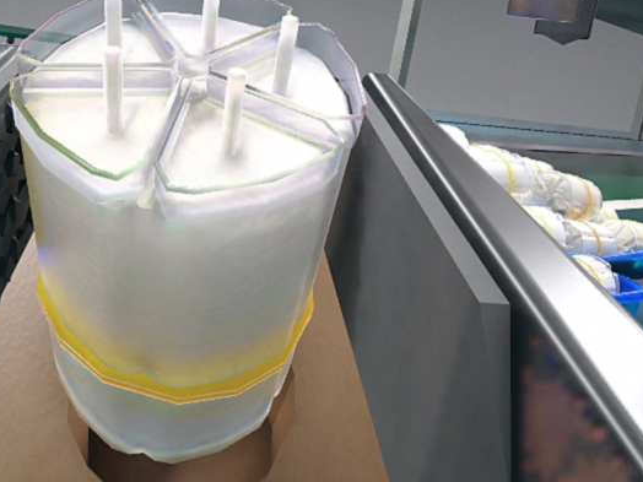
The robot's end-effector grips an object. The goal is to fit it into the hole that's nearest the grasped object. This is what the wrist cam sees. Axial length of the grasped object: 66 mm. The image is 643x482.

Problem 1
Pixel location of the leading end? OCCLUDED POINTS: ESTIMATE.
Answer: [173, 351]
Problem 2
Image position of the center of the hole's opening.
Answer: [181, 383]
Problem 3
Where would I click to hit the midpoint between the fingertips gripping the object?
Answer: [186, 149]
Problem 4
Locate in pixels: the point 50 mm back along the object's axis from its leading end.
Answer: [187, 127]
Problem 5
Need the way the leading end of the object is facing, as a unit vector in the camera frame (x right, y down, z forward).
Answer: [-0.07, 0.77, 0.64]
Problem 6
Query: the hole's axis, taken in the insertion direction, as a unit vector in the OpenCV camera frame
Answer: [-0.04, 0.63, 0.77]
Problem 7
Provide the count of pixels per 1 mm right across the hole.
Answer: 5.3
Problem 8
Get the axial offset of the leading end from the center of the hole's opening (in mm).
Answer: 15.4 mm
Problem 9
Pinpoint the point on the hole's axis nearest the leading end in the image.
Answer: [183, 353]
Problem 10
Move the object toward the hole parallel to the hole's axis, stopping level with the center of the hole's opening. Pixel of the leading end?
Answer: [172, 381]
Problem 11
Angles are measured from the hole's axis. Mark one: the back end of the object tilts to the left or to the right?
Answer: right
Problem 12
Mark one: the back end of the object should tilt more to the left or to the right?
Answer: left
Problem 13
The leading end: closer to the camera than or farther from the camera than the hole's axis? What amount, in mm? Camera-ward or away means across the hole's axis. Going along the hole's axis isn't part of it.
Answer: Farther, 0.3 mm
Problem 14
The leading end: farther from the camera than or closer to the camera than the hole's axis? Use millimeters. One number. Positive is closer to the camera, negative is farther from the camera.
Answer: -0.3
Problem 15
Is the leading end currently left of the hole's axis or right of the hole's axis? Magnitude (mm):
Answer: Left, 1.7 mm
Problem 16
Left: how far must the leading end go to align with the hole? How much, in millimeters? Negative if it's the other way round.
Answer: -1.7
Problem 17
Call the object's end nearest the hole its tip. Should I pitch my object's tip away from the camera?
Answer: Yes.
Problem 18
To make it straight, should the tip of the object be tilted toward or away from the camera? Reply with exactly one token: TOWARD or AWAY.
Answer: AWAY
